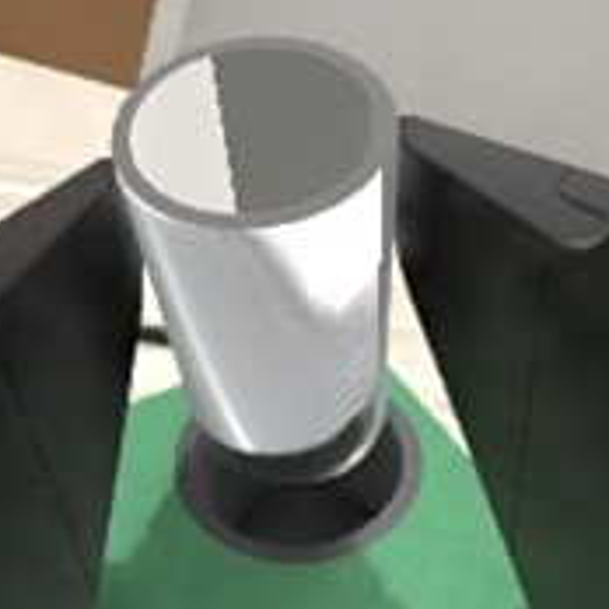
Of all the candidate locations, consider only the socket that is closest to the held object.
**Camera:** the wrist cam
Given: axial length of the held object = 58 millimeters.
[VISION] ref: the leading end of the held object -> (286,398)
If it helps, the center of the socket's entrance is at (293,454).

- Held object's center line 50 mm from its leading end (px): (256,175)
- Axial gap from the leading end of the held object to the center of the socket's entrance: 11 mm
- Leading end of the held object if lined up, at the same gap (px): (288,410)
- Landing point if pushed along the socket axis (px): (291,441)
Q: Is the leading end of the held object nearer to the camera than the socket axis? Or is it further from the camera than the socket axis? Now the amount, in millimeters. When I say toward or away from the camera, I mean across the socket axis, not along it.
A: Further, 3 mm
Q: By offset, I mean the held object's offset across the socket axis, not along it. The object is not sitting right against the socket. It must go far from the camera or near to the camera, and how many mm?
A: Near to the camera, by 3 mm.
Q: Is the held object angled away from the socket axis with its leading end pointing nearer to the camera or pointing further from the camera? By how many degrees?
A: Further, 11 deg
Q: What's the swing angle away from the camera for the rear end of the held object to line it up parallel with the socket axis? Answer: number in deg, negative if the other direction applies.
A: +11
